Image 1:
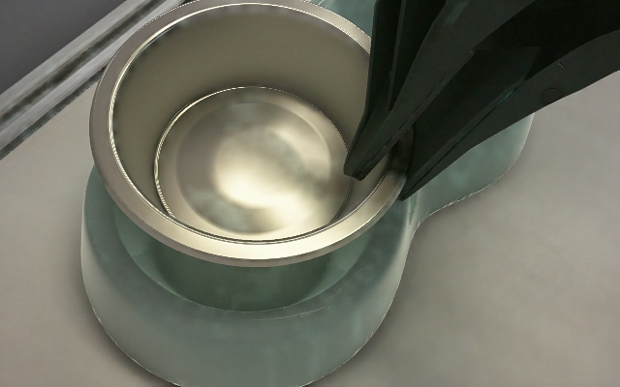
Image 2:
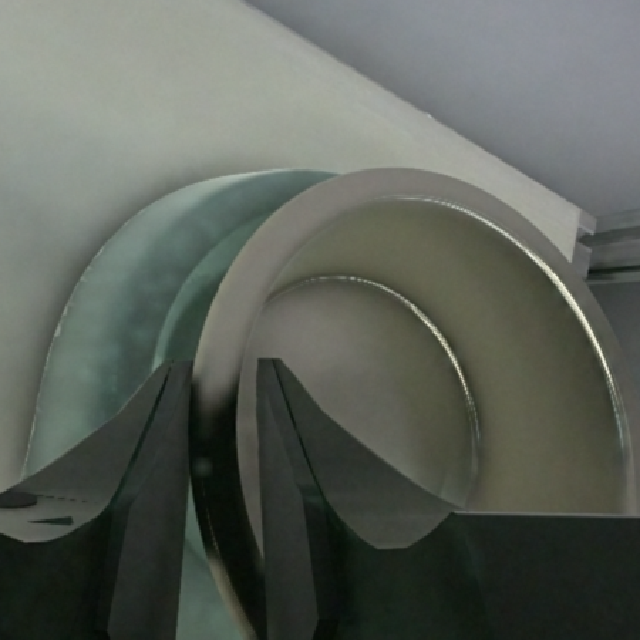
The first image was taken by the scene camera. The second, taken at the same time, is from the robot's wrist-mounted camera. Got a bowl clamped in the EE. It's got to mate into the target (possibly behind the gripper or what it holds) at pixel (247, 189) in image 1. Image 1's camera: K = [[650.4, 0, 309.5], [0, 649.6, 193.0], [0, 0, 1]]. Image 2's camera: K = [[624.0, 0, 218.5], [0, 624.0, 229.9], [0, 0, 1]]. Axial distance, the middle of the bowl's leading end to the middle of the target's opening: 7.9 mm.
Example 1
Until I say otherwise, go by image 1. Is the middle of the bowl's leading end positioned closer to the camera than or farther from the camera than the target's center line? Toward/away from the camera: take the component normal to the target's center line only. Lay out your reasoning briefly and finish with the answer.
Image 1: leading end at (254, 165), target at (247, 189)
Image 2: leading end at (352, 429), target at (340, 397)
Let g be the gap along the axis, d the offset away from image 1's camera, and s the offset to the right in image 1
s ≈ 2.6 mm
In image 1 it looks 11.3 mm out along the axis: 0.58 g + 0.81 d - 0.01 s = 11.3
In image 2 it looks 8.7 mm across the axis (down is positive): 0.95 d + 0.31 s = 8.7
Solving: g = 7.9 mm, d = 8.3 mm
So: Farther

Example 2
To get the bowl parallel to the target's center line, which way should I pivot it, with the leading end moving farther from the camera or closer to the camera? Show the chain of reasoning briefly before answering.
Leading end at (254, 165)
30 mm back along its center line: (256, 129)
If it were straight, that would be at (258, 122)
The difference has a component of 6.8 px closer to the camera
At about 1.77 px/mm, that's 6.8 / 1.77 = 3.8 mm
Its back end leans asin(3.8 / 30) = 7° that way, so its leading end points farther from the camera
So: Closer
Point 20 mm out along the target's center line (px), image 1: (249, 163)
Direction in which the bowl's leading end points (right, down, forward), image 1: [-0.10, 0.47, 0.88]
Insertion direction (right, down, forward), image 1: [-0.12, 0.57, 0.81]
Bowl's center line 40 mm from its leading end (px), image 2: (447, 428)
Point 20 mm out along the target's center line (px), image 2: (379, 403)
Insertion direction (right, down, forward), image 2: [-0.38, 0.16, 0.91]
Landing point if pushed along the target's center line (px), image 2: (337, 426)
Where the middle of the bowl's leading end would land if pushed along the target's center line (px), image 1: (254, 175)
